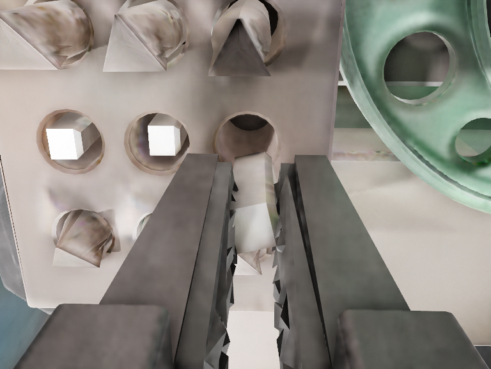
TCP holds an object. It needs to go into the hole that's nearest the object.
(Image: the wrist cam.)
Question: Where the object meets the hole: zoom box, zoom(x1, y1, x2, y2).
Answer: zoom(170, 30, 380, 240)
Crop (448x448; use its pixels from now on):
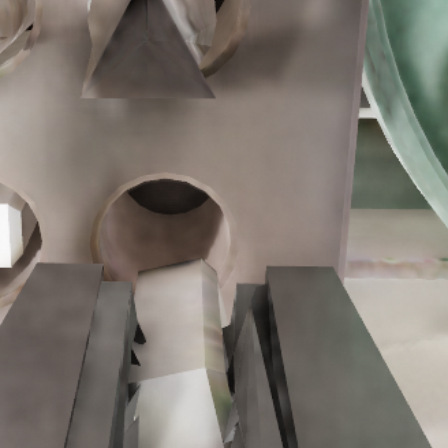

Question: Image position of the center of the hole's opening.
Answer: [164, 244]

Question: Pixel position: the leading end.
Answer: [184, 299]

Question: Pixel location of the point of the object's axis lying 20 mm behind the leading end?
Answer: [182, 397]

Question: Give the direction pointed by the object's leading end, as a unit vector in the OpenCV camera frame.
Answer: [0.03, -0.33, 0.94]

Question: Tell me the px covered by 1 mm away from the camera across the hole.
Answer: 10.7

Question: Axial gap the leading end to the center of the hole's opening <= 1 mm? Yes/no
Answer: No

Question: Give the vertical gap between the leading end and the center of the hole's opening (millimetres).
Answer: 12.0 mm

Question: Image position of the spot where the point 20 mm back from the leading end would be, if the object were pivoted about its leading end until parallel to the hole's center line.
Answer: [182, 418]

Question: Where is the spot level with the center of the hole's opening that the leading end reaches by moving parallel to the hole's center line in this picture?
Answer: [184, 249]

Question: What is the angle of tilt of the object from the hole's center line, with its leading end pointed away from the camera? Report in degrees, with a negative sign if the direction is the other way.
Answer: 4.0

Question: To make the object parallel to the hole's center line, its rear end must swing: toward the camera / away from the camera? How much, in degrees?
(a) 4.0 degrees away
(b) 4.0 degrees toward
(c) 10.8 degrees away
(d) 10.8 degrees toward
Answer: a

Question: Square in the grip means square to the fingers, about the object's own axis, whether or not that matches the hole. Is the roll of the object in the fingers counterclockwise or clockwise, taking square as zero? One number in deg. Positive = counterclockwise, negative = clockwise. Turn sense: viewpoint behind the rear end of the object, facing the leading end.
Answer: 13.6

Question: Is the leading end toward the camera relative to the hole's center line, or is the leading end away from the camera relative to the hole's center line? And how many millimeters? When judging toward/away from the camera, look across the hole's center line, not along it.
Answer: Away, 0.4 mm

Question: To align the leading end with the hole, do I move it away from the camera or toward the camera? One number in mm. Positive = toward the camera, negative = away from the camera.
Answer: 0.4
